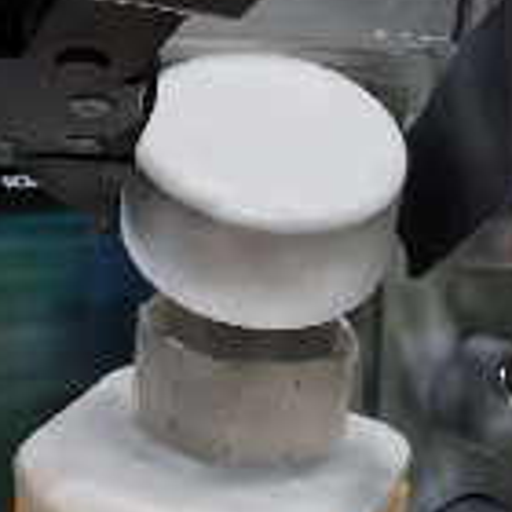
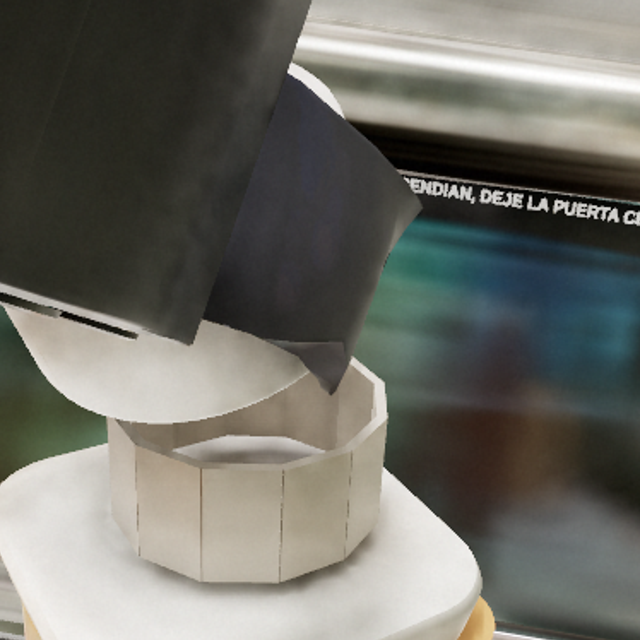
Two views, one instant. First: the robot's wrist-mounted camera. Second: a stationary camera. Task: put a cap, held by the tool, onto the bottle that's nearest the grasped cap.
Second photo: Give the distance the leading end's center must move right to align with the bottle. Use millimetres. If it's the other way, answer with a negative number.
5

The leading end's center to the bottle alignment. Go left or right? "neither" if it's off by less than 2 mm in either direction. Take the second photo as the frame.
right

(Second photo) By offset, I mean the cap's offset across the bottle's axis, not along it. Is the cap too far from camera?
No

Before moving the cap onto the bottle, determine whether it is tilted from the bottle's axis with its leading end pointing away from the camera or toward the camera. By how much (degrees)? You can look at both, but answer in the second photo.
20° away

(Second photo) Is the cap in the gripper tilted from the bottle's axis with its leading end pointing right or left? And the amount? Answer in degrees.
17° right

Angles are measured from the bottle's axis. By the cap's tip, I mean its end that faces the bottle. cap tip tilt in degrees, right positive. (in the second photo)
17
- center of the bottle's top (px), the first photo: [249, 323]
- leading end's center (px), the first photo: [254, 234]
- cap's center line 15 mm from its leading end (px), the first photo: [267, 160]
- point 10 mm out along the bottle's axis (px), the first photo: [256, 265]
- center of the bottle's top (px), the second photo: [251, 395]
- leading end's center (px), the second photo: [209, 289]
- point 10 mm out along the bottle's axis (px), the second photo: [252, 328]
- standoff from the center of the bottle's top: 17 mm
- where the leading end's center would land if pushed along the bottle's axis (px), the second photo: [209, 410]
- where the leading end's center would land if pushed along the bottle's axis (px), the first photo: [242, 336]

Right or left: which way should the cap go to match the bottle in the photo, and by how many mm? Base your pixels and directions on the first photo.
Right, 1 mm

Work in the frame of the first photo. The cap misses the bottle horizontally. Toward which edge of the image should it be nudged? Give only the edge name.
right
